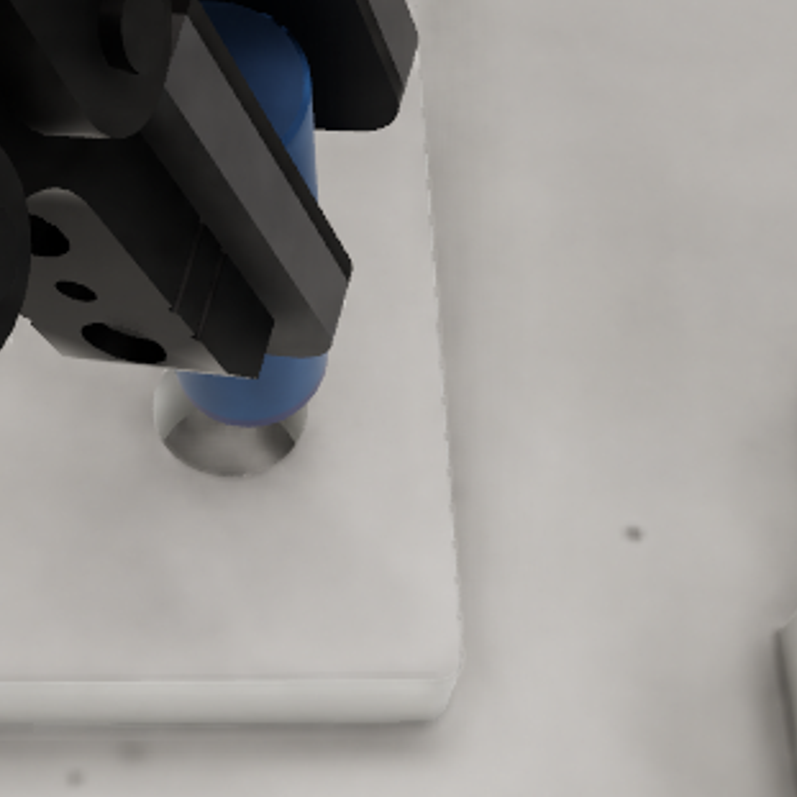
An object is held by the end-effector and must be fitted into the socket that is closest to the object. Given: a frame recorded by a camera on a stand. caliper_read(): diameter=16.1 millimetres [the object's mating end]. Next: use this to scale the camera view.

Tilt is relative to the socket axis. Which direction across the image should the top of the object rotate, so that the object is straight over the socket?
Right
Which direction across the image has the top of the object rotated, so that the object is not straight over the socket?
Left
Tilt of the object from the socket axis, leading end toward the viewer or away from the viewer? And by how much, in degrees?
away, 7 deg
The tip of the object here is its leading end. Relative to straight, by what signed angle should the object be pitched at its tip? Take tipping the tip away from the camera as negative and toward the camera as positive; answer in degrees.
+7°
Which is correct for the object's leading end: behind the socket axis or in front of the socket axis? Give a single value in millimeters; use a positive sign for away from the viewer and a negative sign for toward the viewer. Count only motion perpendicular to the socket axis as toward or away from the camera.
-0.9
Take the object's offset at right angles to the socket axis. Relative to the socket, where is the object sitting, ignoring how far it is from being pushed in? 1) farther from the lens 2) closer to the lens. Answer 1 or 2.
2
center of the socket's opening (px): (230, 408)
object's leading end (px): (251, 357)
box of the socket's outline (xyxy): [153, 343, 305, 475]
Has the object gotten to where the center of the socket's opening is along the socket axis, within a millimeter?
no
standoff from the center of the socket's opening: 12.4 mm
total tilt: 9 deg
